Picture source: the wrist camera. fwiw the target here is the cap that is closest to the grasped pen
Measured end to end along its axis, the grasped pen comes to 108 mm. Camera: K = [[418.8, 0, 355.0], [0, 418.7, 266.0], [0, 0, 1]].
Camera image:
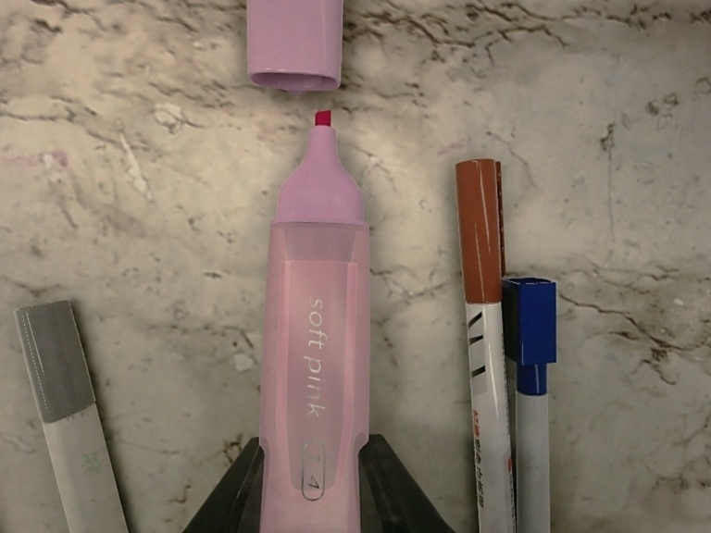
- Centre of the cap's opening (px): (295, 81)
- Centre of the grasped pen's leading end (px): (323, 109)
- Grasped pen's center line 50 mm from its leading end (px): (318, 301)
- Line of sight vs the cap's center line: 73°
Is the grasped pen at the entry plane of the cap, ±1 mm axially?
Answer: No
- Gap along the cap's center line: 7 mm
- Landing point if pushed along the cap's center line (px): (323, 80)
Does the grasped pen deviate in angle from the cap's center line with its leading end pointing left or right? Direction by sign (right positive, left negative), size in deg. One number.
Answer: 1
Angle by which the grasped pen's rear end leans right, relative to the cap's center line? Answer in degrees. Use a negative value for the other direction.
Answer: -1
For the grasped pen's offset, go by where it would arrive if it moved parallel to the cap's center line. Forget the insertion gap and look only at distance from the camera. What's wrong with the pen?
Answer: Too close to the camera.
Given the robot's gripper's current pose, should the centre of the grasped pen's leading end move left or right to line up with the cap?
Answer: Left
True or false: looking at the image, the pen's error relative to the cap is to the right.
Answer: True
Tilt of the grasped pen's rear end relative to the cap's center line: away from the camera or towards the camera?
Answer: Towards
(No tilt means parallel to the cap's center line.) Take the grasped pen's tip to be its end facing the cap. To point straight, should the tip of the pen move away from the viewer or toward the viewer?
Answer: toward
